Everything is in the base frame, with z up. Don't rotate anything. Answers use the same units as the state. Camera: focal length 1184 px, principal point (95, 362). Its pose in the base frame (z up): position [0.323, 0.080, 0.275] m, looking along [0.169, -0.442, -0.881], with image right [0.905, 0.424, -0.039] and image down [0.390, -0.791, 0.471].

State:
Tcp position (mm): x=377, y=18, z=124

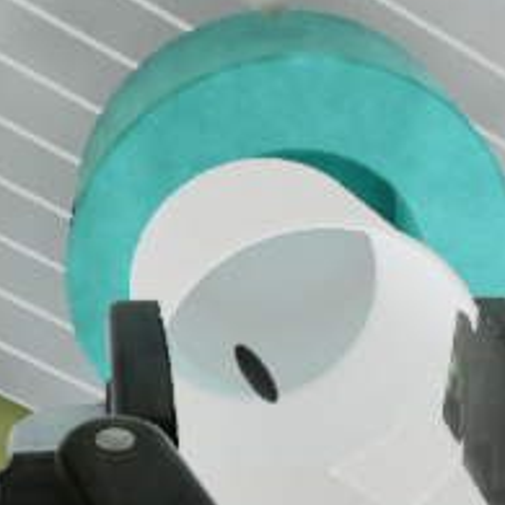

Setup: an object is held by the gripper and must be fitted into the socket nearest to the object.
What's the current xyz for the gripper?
x=377, y=18, z=124
